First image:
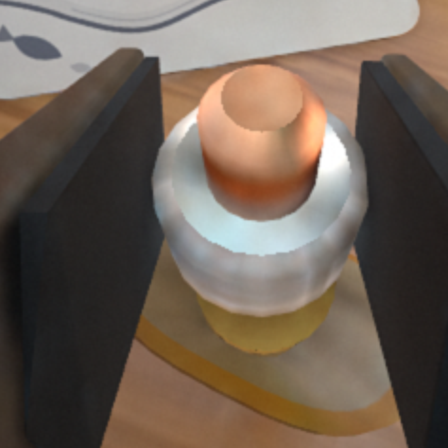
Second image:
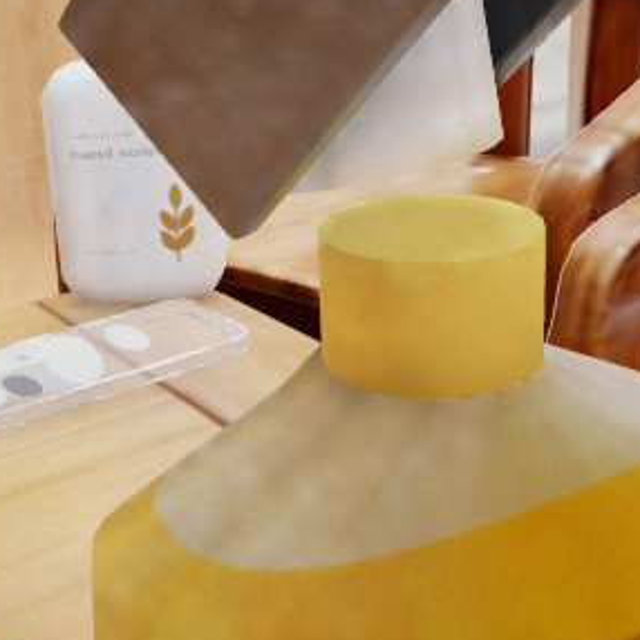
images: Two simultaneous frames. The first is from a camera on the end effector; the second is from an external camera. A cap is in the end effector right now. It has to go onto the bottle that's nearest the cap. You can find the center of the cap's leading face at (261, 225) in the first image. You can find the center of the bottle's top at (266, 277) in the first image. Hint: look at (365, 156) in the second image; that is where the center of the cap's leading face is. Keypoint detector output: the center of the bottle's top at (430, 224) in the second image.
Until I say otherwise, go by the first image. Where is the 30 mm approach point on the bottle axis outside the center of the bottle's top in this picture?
(272, 240)

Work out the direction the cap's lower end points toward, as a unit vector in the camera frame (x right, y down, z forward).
[-0.03, 0.45, 0.89]

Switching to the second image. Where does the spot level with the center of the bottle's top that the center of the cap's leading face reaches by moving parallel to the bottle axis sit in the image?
(366, 218)

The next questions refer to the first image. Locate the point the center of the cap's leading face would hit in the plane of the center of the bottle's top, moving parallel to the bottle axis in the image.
(260, 235)

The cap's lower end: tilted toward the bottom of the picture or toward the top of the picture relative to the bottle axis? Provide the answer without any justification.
Down

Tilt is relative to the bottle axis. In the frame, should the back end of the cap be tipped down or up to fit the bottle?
down

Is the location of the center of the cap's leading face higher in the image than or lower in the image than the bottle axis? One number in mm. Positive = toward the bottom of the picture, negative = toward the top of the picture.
-8

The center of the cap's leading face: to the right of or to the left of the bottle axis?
Left

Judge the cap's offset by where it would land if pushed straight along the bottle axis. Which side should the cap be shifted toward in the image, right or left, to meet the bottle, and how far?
Right, 1 mm
